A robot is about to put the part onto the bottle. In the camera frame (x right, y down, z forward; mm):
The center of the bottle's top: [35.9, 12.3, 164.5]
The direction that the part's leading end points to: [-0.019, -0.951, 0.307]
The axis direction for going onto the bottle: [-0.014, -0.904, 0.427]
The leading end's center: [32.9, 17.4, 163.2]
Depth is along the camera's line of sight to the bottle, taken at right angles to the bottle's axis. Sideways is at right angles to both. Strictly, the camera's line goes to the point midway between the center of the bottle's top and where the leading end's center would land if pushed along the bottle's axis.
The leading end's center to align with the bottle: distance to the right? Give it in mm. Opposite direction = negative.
3
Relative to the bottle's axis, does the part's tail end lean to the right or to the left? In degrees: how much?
Left, 1°
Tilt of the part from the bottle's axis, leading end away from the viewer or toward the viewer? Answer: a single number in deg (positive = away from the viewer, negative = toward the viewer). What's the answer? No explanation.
-7
